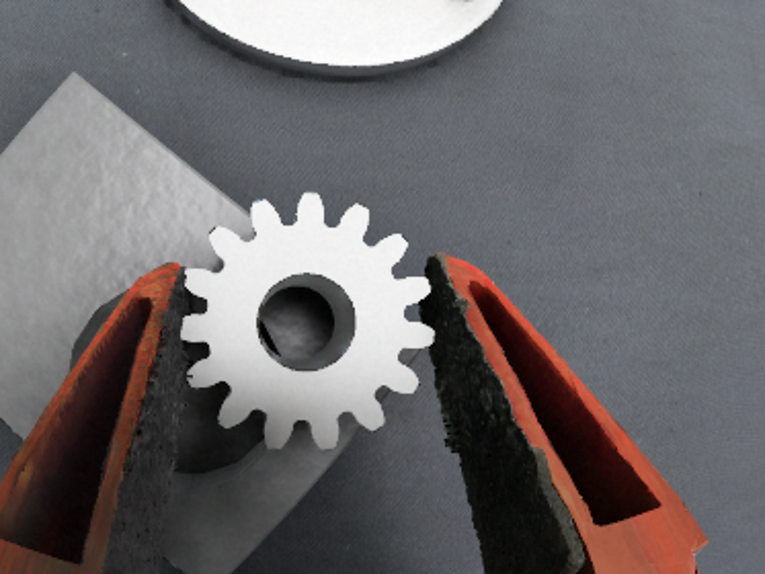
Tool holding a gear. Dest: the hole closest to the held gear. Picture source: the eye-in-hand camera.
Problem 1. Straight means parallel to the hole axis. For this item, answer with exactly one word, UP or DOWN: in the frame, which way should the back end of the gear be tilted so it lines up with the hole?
DOWN

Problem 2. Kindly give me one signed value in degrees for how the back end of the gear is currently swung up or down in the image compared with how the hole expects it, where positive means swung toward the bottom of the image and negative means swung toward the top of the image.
-2°

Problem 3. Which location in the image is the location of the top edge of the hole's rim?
[174, 279]

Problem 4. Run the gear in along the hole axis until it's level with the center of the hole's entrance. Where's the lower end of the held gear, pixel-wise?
[296, 322]

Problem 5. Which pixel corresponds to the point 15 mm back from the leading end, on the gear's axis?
[302, 322]

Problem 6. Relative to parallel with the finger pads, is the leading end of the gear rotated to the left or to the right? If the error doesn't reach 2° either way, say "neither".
neither

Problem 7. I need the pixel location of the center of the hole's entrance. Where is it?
[173, 389]

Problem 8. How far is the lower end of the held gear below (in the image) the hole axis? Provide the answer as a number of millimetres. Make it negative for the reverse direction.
-14

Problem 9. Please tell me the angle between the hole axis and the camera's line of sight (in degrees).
12

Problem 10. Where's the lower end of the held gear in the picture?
[296, 323]

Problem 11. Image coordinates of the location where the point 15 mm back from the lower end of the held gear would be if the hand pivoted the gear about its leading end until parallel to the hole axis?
[302, 325]
